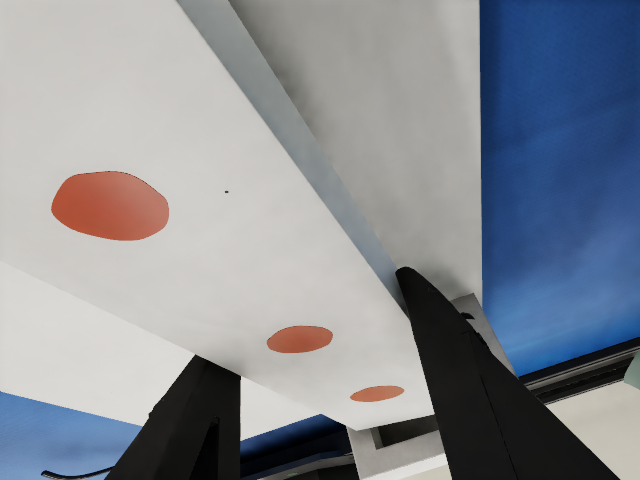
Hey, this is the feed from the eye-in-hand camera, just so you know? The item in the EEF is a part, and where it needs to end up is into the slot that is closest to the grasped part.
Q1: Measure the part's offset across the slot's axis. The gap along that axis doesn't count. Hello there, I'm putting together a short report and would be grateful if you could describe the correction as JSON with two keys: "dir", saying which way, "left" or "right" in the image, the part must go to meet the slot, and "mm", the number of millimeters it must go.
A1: {"dir": "right", "mm": 7.7}
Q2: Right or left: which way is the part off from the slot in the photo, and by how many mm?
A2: Left, 7.7 mm
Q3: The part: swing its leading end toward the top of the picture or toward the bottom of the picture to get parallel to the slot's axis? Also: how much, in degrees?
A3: 1 deg up
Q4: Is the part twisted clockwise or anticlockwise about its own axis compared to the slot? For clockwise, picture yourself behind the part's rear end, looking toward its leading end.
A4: clockwise
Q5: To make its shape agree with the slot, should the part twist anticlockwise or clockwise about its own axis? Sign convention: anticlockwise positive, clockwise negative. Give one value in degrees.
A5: 7
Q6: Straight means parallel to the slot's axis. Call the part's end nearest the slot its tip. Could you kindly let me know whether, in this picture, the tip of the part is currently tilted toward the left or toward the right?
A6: The tip is tilted toward the right.
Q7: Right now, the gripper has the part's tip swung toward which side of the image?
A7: Right
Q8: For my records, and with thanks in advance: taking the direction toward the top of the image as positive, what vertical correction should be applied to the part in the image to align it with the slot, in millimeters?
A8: -2.7 mm
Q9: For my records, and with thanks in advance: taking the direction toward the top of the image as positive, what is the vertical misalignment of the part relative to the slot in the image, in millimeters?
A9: +2.7 mm
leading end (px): [408, 401]
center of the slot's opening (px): [427, 409]
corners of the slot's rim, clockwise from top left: [363, 407], [477, 369], [497, 411], [376, 450]
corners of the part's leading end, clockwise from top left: [351, 396], [461, 370], [472, 406], [356, 431]
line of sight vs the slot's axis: 11 deg
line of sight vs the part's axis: 19 deg
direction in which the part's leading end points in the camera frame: [0.43, 0.51, 0.75]
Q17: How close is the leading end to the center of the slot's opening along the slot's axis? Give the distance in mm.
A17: Can't tell exactly when looking along the axis: about 0 to 13 mm. A side view would settle it.
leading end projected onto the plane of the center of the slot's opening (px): [410, 404]
